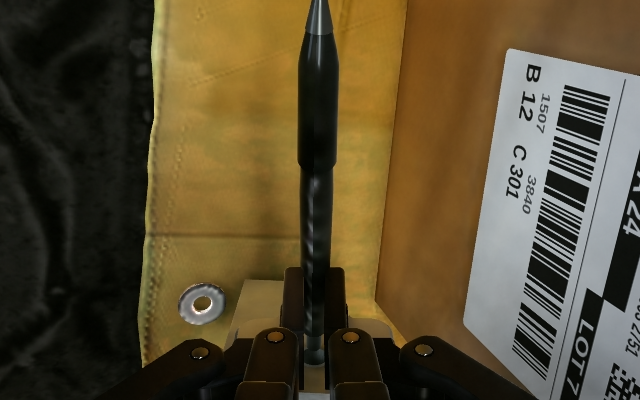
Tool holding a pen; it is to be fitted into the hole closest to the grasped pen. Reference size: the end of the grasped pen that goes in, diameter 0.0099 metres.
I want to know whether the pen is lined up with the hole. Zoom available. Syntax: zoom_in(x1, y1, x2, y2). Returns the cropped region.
zoom_in(230, 240, 360, 370)
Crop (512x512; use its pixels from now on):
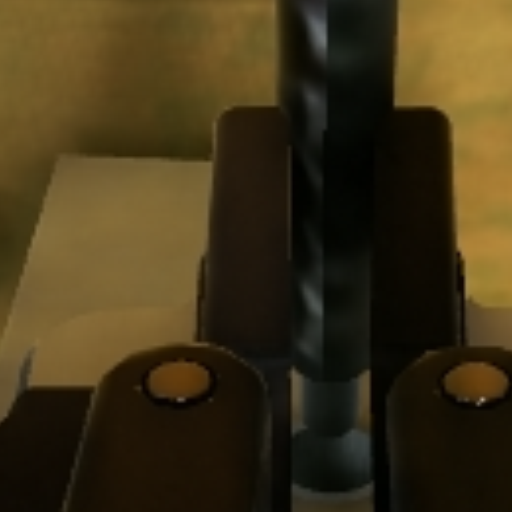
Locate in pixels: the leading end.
(330, 411)
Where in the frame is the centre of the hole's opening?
(330, 458)
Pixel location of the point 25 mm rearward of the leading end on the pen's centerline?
(332, 264)
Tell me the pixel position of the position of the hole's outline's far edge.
(331, 425)
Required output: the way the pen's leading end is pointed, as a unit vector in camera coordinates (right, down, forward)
[-0.02, 0.72, 0.70]
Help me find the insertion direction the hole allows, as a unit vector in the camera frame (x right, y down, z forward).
[-0.03, 0.93, 0.38]
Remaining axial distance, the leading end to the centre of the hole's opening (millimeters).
2.5 mm
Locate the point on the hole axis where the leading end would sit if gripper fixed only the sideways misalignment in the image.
(331, 437)
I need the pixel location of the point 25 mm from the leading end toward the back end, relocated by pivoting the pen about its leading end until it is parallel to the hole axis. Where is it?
(336, 193)
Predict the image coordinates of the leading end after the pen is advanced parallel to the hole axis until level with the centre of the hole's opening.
(329, 432)
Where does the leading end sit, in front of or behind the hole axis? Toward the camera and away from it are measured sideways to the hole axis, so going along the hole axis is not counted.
Behind
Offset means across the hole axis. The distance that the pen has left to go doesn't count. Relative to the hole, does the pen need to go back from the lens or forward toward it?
Forward toward the lens, 4.2 mm.
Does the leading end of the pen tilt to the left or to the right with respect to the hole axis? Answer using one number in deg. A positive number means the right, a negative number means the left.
0.4
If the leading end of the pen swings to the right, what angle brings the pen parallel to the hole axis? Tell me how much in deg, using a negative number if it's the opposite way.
-0.4
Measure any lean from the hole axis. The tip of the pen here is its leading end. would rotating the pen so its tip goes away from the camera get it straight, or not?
no
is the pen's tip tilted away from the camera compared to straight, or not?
yes
